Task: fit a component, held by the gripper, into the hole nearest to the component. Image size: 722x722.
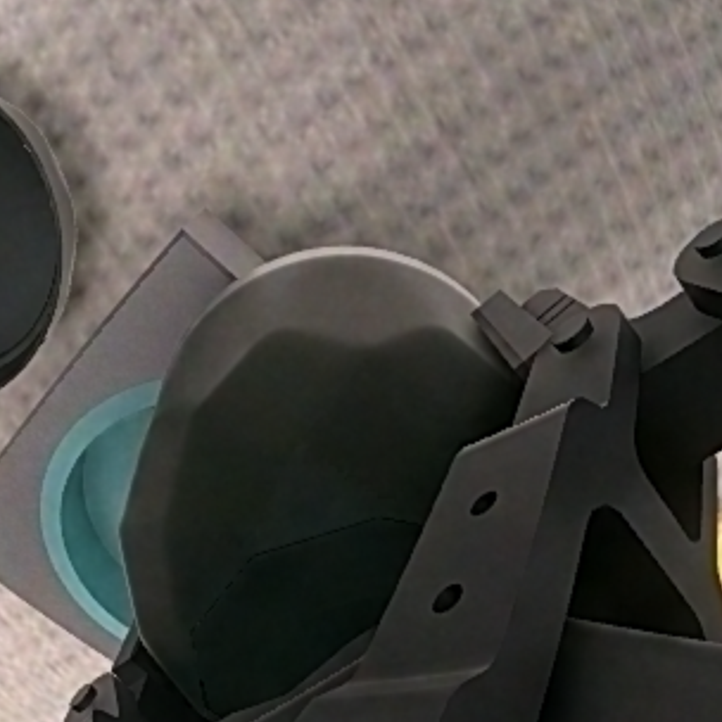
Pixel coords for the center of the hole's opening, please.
(216, 547)
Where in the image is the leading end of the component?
(343, 428)
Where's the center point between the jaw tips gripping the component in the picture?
(354, 473)
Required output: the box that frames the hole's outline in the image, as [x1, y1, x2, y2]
[60, 398, 379, 659]
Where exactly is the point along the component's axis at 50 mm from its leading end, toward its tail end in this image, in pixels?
(364, 587)
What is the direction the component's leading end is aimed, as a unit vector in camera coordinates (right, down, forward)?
[-0.06, -0.36, 0.93]
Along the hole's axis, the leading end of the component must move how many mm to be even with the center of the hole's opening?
3.8 mm
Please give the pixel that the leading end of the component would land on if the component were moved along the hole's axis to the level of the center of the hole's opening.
(343, 420)
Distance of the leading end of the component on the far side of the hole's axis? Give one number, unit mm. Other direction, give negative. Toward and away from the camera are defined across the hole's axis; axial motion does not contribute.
-37.3
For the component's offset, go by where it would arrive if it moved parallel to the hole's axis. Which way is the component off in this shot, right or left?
It's off to the right.
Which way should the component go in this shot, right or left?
It should go left.
